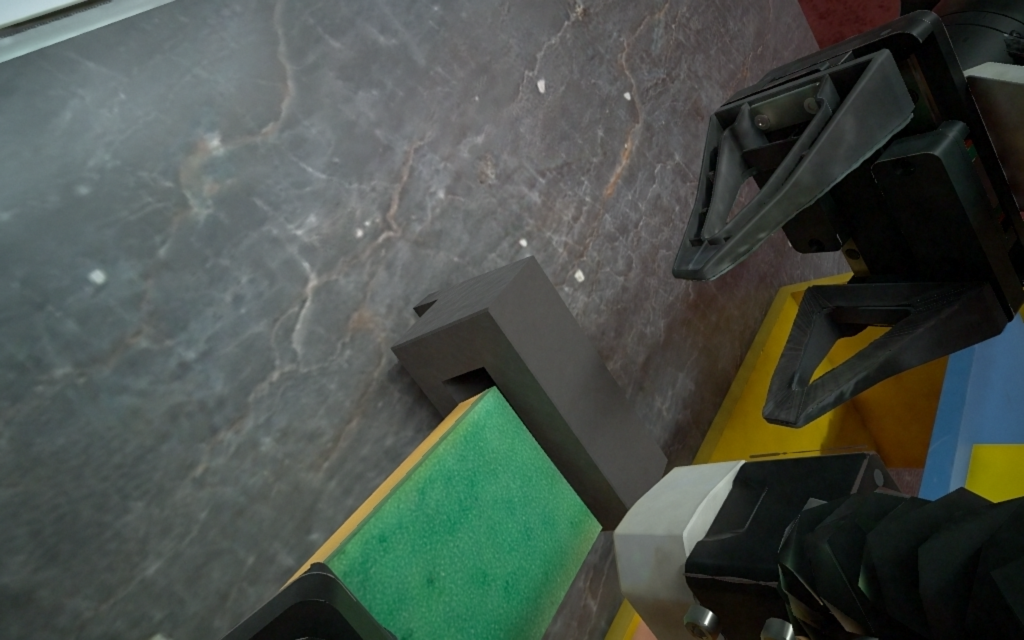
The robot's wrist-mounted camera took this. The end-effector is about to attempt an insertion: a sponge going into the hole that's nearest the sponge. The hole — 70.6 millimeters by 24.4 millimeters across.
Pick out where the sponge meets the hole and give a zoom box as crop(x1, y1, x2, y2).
crop(360, 220, 780, 640)
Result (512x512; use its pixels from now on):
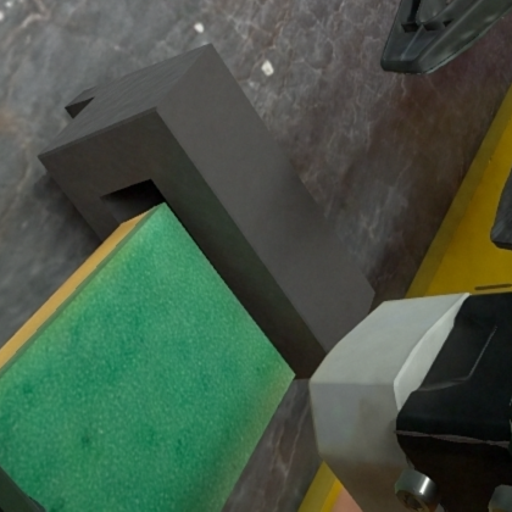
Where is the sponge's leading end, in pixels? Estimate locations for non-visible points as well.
[208, 296]
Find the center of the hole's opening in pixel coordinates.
[186, 272]
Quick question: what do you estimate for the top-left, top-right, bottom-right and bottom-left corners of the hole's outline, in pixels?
[98, 196], [150, 178], [273, 346], [217, 352]
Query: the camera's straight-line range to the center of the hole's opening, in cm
24.4 cm
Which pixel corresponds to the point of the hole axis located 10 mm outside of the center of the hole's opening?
[172, 294]
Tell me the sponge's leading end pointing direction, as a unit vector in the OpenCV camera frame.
[0.50, -0.49, 0.71]
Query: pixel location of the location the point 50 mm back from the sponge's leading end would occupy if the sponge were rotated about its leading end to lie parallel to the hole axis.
[131, 431]
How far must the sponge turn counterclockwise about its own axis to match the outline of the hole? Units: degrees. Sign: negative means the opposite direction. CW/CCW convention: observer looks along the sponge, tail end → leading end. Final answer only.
-7
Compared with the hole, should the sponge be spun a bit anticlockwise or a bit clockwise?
clockwise
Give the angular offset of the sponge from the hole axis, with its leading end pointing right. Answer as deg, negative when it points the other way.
+5
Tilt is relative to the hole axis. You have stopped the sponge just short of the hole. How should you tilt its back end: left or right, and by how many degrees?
Right, 5°
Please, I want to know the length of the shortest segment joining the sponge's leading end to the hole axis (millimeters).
10 mm
